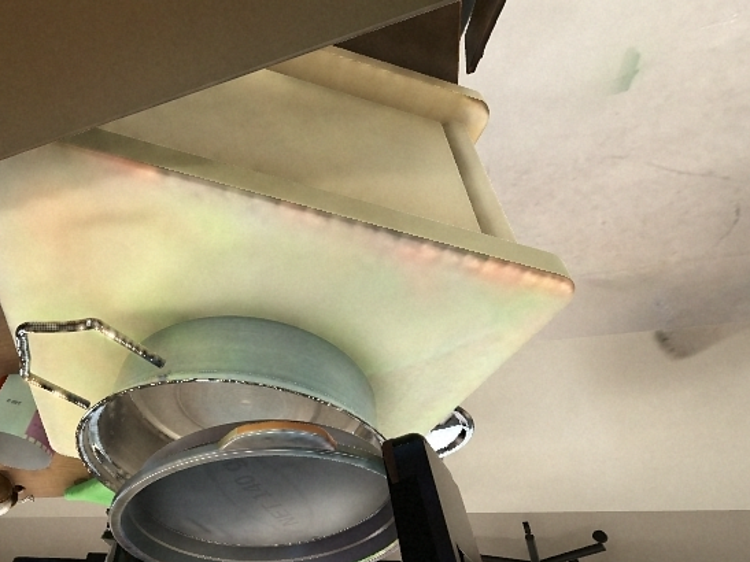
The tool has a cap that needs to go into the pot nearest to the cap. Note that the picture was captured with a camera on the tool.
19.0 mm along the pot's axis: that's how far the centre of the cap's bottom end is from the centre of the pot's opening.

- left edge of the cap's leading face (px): (135, 494)
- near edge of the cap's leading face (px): (277, 417)
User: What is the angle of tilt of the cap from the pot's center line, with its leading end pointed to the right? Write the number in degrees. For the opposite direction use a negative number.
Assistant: -7
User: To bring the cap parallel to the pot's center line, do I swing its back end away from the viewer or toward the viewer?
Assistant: away
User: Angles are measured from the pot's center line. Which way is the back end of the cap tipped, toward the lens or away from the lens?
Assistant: Toward the lens
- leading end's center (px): (265, 496)
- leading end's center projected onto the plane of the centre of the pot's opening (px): (271, 427)
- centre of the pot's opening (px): (236, 478)
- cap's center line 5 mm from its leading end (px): (266, 516)
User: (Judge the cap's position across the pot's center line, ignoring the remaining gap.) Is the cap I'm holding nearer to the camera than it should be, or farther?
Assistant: It's nearer than it should be.
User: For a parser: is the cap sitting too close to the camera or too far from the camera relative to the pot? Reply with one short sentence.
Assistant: It is too close to the camera.
